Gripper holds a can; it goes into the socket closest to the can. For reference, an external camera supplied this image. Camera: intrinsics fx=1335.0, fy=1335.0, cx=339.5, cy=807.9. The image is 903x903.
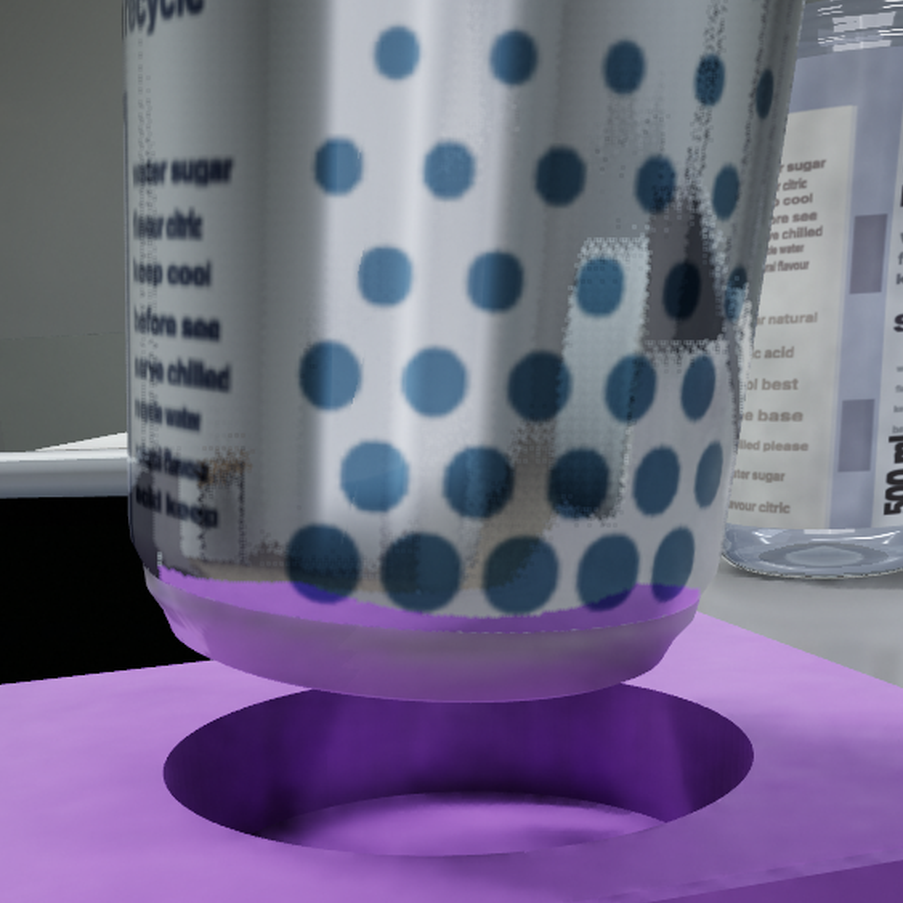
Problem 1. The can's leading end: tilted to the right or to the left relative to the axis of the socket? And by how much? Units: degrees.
6.0 deg left

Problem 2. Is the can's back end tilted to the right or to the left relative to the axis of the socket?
Right

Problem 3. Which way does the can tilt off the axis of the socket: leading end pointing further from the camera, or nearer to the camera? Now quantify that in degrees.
1.2 deg further

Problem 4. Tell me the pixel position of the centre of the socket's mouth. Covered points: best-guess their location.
(452, 745)

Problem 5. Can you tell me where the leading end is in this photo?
(415, 634)

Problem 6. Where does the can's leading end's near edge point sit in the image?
(413, 707)

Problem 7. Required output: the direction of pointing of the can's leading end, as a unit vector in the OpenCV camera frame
[-0.05, 0.93, 0.37]

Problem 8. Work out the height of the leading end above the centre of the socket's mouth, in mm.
11.0

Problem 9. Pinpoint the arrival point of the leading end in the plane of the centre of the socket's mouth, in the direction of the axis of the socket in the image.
(419, 745)

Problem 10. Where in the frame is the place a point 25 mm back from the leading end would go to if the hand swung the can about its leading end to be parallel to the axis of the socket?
(404, 353)

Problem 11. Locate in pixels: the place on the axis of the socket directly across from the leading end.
(448, 633)
